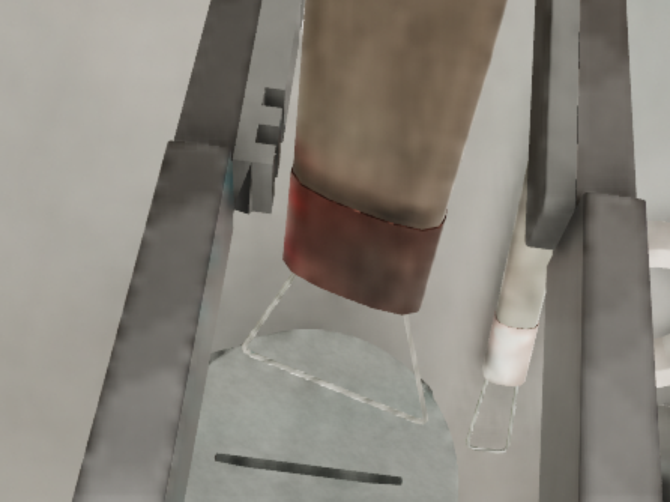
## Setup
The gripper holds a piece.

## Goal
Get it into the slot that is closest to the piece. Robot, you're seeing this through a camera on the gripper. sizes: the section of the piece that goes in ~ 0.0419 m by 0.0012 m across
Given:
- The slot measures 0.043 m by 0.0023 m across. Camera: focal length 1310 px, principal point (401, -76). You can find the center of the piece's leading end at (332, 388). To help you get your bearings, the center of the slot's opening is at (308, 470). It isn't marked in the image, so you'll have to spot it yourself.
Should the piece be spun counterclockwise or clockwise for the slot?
Counterclockwise

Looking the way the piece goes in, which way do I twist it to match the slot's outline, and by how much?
Counterclockwise, 15°

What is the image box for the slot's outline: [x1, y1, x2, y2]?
[214, 454, 402, 484]

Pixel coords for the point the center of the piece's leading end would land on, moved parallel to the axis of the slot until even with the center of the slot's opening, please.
(320, 453)

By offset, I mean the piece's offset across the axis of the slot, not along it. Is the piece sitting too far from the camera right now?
Yes

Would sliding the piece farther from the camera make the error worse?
Yes

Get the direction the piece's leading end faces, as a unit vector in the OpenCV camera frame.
[-0.12, 0.68, 0.72]

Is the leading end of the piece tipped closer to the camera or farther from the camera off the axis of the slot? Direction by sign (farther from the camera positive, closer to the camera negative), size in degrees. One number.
+1

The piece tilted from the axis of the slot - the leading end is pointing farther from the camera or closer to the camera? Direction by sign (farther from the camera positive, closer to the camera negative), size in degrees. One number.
+1

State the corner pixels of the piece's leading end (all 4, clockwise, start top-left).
(244, 350), (424, 422), (422, 427), (243, 354)

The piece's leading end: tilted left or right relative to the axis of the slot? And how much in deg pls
0 degrees

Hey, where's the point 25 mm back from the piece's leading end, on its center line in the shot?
(343, 334)

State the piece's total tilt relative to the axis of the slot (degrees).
1
